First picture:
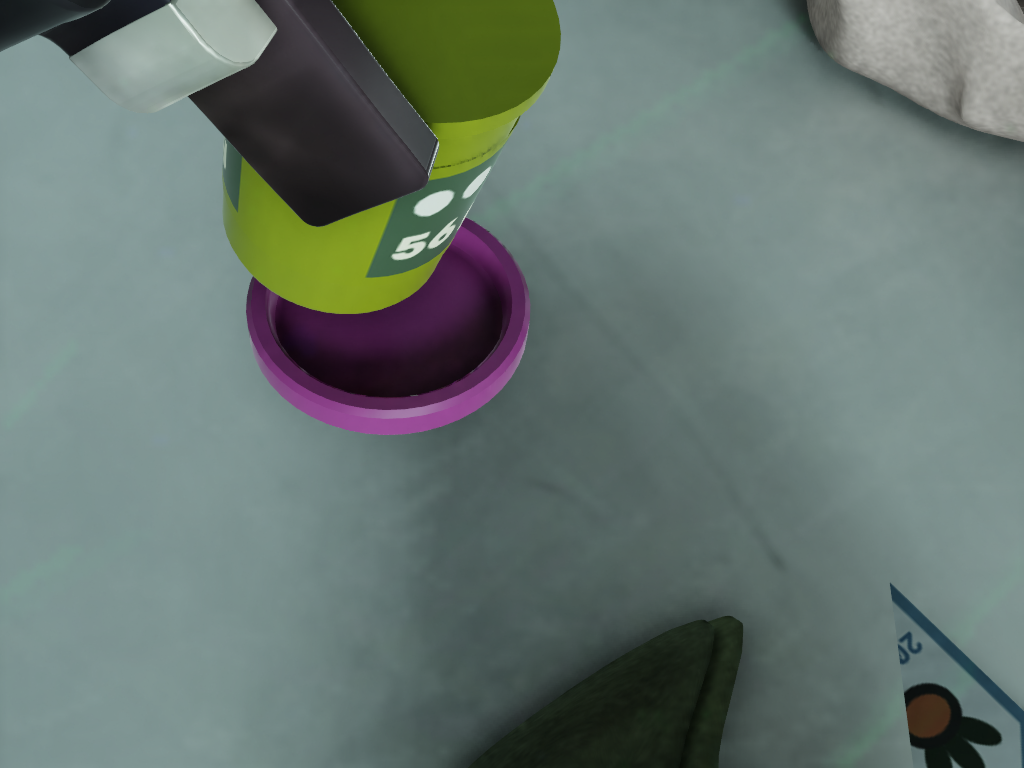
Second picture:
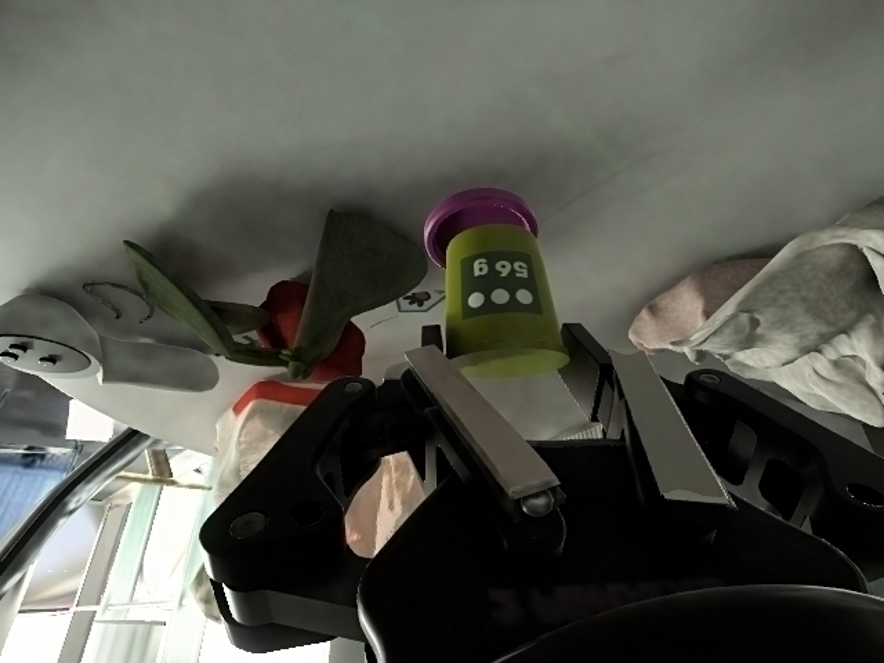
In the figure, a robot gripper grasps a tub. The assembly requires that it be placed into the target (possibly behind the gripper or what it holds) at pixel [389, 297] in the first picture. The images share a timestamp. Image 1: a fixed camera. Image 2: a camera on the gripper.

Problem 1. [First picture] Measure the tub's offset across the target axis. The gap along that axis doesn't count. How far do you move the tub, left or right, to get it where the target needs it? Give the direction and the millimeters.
9.1 mm right
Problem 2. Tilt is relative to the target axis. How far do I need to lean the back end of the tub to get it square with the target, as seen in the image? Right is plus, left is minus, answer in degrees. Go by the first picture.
-13°
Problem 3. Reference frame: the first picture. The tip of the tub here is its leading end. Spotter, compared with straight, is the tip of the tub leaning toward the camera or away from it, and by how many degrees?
Away from the camera, 4°
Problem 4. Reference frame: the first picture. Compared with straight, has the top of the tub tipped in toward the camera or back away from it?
It has tipped 4 degrees in toward the camera.
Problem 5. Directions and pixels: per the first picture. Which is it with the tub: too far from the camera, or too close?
Too far from the camera, 5.7 mm.
